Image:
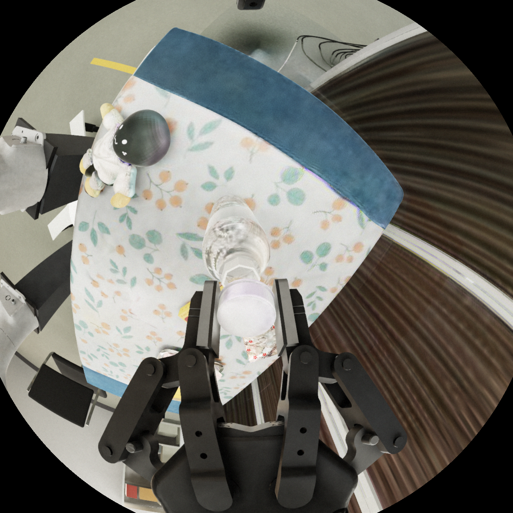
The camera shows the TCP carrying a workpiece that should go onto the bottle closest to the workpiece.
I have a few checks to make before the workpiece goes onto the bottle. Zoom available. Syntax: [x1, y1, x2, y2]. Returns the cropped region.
[200, 260, 300, 360]
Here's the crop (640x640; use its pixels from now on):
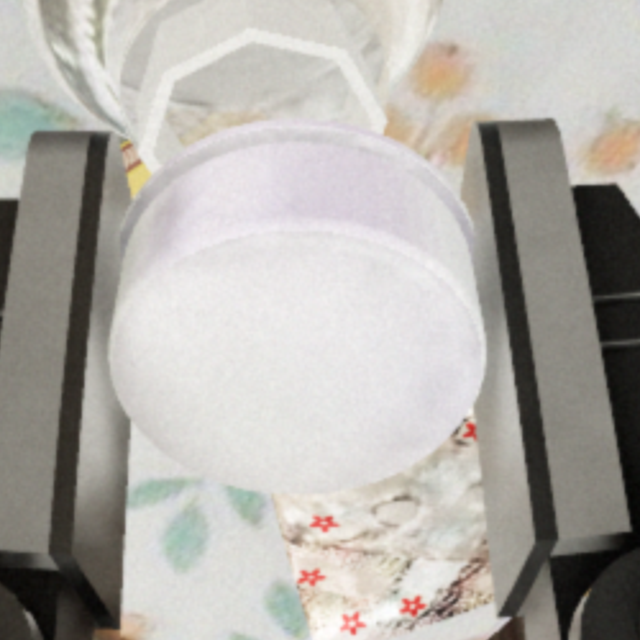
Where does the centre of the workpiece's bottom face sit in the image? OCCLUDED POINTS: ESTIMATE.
(297, 268)
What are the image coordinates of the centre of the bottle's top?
(263, 139)
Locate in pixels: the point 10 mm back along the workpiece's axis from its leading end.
(298, 346)
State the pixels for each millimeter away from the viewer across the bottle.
8.1
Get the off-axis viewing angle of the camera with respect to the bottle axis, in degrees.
34°
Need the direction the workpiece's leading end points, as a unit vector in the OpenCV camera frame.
[-0.05, -0.44, 0.90]
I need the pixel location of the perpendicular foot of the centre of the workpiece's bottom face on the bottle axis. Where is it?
(287, 282)
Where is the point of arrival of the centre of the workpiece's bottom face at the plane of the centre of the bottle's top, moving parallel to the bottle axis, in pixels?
(271, 126)
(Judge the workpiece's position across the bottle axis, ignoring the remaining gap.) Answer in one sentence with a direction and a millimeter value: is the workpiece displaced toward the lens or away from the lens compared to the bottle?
It is displaced 1.4 mm toward the lens.
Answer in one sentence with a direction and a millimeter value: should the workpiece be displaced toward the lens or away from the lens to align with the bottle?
It should be displaced 1.4 mm away from the lens.
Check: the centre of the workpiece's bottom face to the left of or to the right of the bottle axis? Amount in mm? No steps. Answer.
Right, 1.0 mm
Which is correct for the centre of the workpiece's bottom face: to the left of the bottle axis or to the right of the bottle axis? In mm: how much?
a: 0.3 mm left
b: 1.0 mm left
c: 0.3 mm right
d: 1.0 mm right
d
